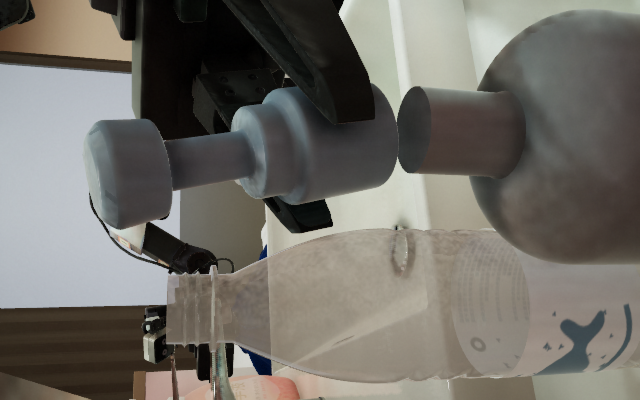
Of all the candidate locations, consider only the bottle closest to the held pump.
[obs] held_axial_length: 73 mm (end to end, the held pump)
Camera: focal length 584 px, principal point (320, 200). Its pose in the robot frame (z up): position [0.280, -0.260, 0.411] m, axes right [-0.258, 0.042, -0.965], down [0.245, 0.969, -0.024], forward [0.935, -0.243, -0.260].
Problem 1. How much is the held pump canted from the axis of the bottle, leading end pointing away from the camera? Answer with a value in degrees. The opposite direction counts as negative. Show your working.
If it were straight, the held pump would be seen about 71° from end-on
It's seen about 56° from end-on
Its tail end leans 71 - 56 = 15° toward the camera, so its leading end points away from the camera
Answer: 15
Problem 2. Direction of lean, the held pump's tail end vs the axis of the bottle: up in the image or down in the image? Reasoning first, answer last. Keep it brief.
Leading end at (366, 134)
50 mm back along its center line: (189, 162)
If it were straight, that would be at (178, 124)
The difference has a component of 36.3 px down in the image
At about 4.15 px/mm, that's 36.3 / 4.15 = 8.7 mm
Its tail end leans asin(8.7 / 50) = 10° that way, so its leading end points up in the image
Answer: Down
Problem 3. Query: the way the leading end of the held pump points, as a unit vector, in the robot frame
[0.17, -0.26, -0.95]
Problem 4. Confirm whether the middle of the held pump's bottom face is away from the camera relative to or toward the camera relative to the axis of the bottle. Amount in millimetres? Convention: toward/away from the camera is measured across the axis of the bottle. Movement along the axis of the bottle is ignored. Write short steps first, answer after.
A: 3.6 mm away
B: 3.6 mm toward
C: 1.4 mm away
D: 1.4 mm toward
Leading end at (366, 134), bottle at (412, 130)
Gap along the axis ≈ 11.6 mm
Pushed straight on, it lands at (406, 136)
Its miss has a component of 5.3 px away from the camera
Scale that way ≈ 1.46 px/mm
Offset = 5.3 / 1.46 = 3.6 mm
Answer: A
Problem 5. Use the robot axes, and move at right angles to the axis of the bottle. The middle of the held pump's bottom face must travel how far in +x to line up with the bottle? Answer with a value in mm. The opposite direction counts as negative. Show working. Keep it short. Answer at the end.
Move down in the image ≈ -1.9 mm, along [0.37, 0.93, 0.00]
Move away from the camera ≈ -3.6 mm, along [0.93, -0.37, 0.00]
x: -1.9 × 0.37 + -3.6 × 0.93 = -4.1 mm
Answer: -4.1
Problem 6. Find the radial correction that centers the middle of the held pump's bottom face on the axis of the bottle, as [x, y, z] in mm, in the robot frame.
[-4.0, -0.4, 0.0]
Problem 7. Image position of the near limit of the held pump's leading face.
(400, 134)
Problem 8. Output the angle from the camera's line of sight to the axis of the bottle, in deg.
66°
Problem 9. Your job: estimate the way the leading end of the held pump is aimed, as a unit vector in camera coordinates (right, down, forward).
[0.86, -0.18, 0.47]
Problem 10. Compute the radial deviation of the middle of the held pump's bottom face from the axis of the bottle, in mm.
4.1 mm
